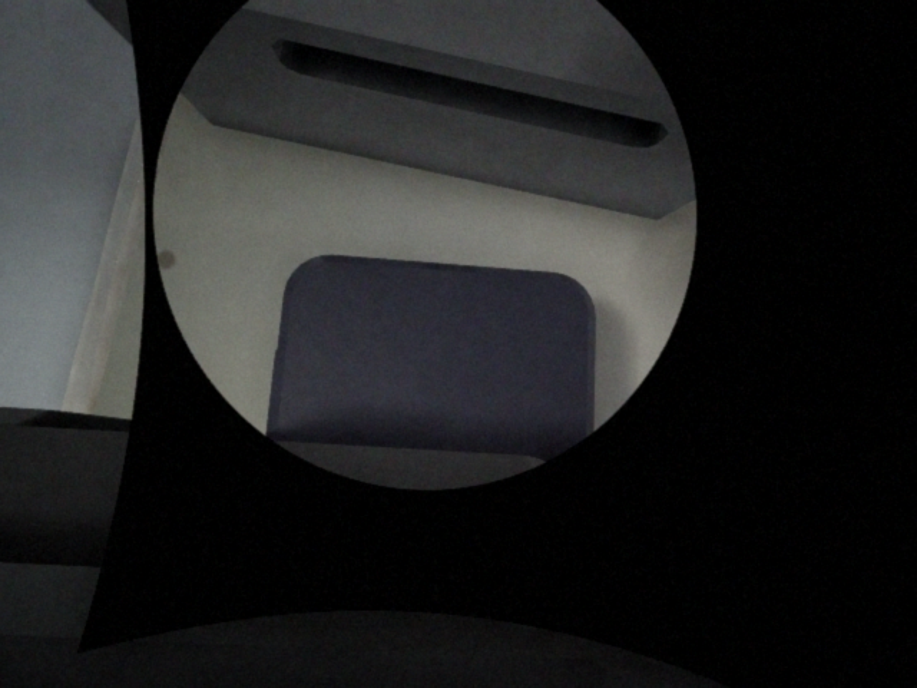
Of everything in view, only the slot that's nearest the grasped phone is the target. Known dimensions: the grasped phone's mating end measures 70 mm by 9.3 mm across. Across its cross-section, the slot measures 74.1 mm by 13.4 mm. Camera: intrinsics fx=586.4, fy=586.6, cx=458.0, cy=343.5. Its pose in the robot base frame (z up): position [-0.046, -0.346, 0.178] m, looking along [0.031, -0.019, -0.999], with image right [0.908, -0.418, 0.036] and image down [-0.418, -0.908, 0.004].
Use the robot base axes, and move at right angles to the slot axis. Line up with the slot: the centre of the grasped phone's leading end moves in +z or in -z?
+z
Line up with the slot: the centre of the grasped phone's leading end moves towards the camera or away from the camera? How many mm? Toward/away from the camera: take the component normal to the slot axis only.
towards, 25.1 mm
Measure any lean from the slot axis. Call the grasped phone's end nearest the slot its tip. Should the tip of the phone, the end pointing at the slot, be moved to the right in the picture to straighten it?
Yes
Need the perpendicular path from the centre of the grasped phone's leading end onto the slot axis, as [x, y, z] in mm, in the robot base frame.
[-0.4, 0.3, 25.1]
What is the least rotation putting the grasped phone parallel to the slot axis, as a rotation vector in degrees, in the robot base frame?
[8, -6, -8]
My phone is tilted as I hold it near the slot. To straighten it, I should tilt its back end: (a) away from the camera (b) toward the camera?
a
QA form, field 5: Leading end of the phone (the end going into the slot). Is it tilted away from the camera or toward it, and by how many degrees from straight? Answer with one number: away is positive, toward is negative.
10°
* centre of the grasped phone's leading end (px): [443, 265]
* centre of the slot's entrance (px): [472, 97]
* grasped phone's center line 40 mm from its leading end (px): [432, 441]
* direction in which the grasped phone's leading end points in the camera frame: [0.05, -0.98, 0.17]
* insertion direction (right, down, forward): [0.20, -0.98, 0.00]
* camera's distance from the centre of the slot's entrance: 11.9 cm
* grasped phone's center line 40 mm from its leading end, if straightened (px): [409, 436]
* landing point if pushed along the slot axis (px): [467, 143]
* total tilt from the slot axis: 13°
